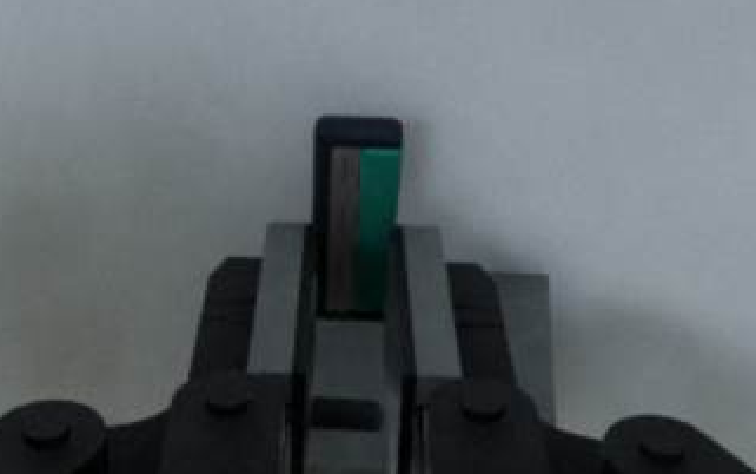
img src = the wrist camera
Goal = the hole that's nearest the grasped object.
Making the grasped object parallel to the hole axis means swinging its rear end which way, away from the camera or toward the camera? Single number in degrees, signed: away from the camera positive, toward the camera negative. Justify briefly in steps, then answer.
If it were straight, the grasped object would be seen about 37° from end-on
It's seen about 36° from end-on
Its rear end leans 37 - 36 = 1° toward the camera, so its leading end points away from the camera
Final answer: 1
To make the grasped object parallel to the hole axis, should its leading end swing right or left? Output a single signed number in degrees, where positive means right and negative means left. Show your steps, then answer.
Leading end at (348, 308)
30 mm back along its center line: (356, 171)
If it were straight, that would be at (352, 168)
The difference has a component of 4.2 px right
At about 7.78 px/mm, that's 4.2 / 7.78 = 0.5 mm
Its rear end leans asin(0.5 / 30) = 1° that way, so its leading end points left
Final answer: 1
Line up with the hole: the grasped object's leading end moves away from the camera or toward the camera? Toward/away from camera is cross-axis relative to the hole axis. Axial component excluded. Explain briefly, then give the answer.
Leading end at (348, 308), hole at (343, 414)
Gap along the axis ≈ 21.4 mm
Pushed straight in, it lands at (346, 391)
Its miss has a component of 22.7 px away from the camera
Scale that way ≈ 5.51 px/mm
Offset = 22.7 / 5.51 = 4.1 mm
Final answer: Toward
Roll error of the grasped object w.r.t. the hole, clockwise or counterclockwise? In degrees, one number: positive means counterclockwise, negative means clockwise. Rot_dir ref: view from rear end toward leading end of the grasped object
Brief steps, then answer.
Across its leading end, its midline runs from (310, 306) to (387, 310)
Matched to the hole, that would run from (310, 306) to (387, 311)
So it's rolled about 1° counterclockwise
Final answer: 1
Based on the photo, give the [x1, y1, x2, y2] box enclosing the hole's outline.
[303, 397, 383, 431]
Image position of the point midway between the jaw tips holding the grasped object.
(350, 310)
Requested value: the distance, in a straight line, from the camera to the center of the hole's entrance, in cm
21.6 cm
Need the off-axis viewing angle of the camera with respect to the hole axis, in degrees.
33°
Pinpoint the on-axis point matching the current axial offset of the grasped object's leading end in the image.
(345, 331)
